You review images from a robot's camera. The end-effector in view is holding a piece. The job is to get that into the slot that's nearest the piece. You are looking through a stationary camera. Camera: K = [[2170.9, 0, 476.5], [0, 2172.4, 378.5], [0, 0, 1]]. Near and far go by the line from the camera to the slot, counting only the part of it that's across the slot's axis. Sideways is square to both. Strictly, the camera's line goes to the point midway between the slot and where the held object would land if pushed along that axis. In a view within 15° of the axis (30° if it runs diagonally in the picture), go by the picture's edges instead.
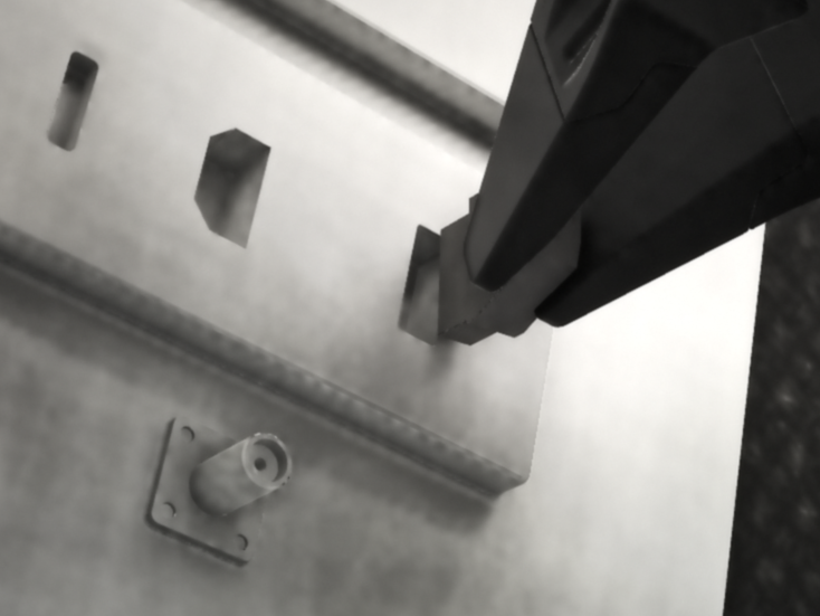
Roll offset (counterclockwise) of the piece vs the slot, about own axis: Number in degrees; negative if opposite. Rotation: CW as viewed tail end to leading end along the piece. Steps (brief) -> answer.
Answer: Across its leading end, its midline runs from (454, 340) to (457, 234)
Matched to the slot, that would run from (445, 337) to (465, 238)
So it's rolled about 10° counterclockwise
So: 10
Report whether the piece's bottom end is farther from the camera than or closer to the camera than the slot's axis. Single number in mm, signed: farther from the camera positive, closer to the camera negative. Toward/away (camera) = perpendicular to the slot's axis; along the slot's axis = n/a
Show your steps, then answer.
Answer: Leading end at (455, 287), slot at (427, 284)
Gap along the axis ≈ 2.8 mm
Pushed straight in, it lands at (445, 293)
Its miss has a component of 11.9 px farther from the camera
Scale that way ≈ 4.62 px/mm
Offset = 11.9 / 4.62 = 2.6 mm
So: 2.6
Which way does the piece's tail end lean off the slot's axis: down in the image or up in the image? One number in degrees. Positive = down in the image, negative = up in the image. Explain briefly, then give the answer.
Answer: Leading end at (455, 287)
10 mm back along its center line: (493, 266)
If it were straight, that would be at (494, 265)
The difference has a component of 0.6 px down in the image
At about 6.45 px/mm, that's 0.6 / 6.45 = 0.1 mm
Its tail end leans asin(0.1 / 10) = 1° that way, so its leading end points up in the image
So: 1
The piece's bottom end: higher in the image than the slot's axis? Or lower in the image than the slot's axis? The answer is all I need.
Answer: Lower
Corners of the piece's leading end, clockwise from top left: (440, 229), (473, 240), (470, 345), (437, 335)
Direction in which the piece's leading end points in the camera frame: [-0.60, 0.29, 0.74]
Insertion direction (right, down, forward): [-0.60, 0.30, 0.74]
